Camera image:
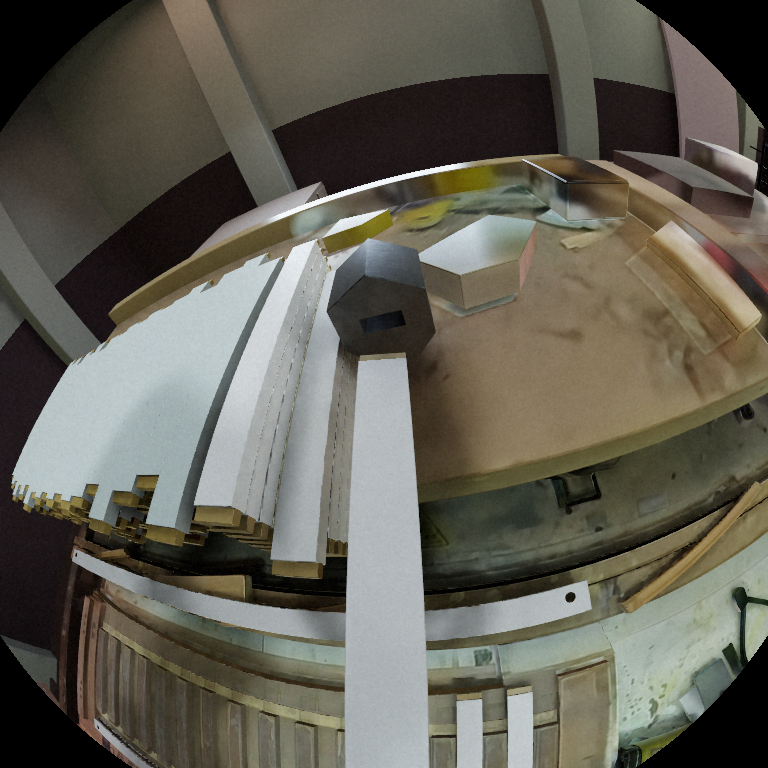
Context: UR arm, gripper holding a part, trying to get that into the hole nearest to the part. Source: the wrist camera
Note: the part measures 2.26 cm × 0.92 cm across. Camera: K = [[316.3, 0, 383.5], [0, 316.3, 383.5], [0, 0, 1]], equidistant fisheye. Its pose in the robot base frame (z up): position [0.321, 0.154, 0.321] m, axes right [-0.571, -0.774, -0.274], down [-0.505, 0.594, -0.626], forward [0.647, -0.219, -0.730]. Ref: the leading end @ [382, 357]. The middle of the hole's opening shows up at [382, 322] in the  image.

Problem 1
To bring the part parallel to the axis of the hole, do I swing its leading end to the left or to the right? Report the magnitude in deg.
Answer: 0°
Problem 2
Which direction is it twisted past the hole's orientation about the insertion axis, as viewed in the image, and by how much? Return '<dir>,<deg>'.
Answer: clockwise,11
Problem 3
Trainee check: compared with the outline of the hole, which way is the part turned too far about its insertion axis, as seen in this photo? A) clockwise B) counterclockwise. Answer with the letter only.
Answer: A
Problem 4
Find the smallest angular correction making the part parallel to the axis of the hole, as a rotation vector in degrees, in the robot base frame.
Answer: [-2, -3, -1]
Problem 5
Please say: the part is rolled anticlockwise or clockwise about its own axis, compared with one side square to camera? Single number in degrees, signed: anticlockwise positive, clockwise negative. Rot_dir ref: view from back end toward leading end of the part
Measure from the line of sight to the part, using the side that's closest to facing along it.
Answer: +4
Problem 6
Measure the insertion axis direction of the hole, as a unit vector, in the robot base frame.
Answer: [0.81, -0.59, 0.00]
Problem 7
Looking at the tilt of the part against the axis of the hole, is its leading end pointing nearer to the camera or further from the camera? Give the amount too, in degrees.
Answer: Further, 3°
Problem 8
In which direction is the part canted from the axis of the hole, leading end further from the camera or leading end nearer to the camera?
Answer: Further
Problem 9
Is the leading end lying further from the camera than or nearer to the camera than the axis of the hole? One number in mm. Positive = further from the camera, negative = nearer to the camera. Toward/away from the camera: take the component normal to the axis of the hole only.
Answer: +0.2
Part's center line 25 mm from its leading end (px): [383, 394]
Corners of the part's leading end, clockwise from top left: [359, 355], [405, 351], [405, 359], [360, 362]
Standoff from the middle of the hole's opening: 27.6 mm
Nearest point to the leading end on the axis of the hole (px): [382, 356]
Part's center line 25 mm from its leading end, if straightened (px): [383, 397]
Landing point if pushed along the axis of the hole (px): [382, 322]
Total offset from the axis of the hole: 0.2 mm
